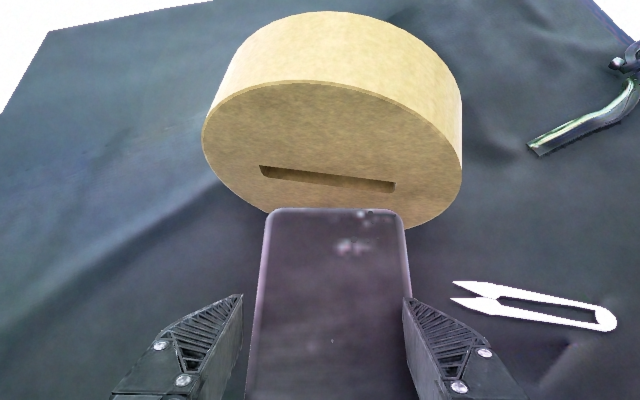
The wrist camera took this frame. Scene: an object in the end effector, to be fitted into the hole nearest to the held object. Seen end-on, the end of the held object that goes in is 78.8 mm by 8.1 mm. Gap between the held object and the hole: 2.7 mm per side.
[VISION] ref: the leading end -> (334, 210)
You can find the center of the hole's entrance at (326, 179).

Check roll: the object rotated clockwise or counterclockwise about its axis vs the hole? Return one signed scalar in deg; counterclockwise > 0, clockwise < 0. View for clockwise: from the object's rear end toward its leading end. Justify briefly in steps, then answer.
Across its leading end, its midline runs from (277, 210) to (391, 211)
Matched to the hole, that would run from (277, 211) to (391, 210)
So it's rolled about 2° clockwise
Answer: -2

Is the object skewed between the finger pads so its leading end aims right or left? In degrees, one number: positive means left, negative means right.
0

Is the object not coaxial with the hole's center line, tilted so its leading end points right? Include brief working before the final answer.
Leading end at (334, 210)
50 mm back along its center line: (334, 292)
If it were straight, that would be at (318, 293)
The difference has a component of 14.9 px right
At about 1.92 px/mm, that's 14.9 / 1.92 = 7.8 mm
Its rear end leans asin(7.8 / 50) = 9° that way, so its leading end points left
Answer: no

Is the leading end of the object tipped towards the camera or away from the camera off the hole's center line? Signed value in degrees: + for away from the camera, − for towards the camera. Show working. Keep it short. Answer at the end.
Leading end at (334, 210)
50 mm back along its center line: (334, 292)
If it were straight, that would be at (318, 293)
The difference has a component of 2.4 px towards the camera
At about 0.51 px/mm, that's 2.4 / 0.51 = 4.7 mm
Its rear end leans asin(4.7 / 50) = 5° that way, so its leading end points away from the camera
Answer: +5

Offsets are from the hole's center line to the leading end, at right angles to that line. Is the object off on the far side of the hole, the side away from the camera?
Yes

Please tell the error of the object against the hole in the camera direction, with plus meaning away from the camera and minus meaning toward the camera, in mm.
+2.1 mm
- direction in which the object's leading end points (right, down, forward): [0.02, -0.83, 0.56]
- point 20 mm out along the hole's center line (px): (320, 207)

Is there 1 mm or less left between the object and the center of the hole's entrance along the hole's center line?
no
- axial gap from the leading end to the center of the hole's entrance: 19.1 mm
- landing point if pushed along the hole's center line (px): (339, 183)
